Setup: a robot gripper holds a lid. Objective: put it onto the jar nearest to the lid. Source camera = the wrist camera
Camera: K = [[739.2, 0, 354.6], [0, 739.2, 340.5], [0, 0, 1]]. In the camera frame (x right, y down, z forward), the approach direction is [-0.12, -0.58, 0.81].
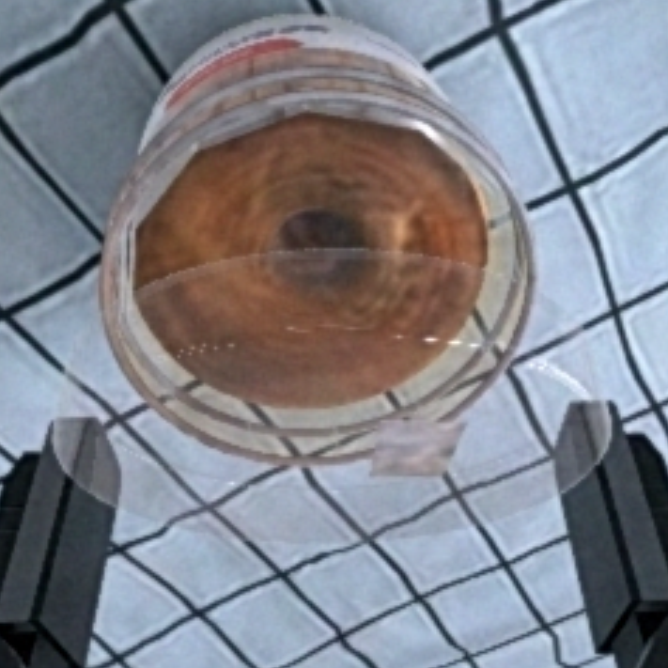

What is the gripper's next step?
Tilt the lid's tail end 7° to the right and 23° nearer to the camera, pivoting on its leading end. Move the lid 0.0012 m to the right and 0.0035 m nearer to the camera. Then slide it straight on.
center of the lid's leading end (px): (334, 404)
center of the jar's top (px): (326, 311)
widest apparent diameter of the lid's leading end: 532 px
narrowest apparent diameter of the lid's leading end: 242 px
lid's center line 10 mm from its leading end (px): (335, 460)
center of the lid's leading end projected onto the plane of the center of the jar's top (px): (322, 327)
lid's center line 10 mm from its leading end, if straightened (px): (340, 445)
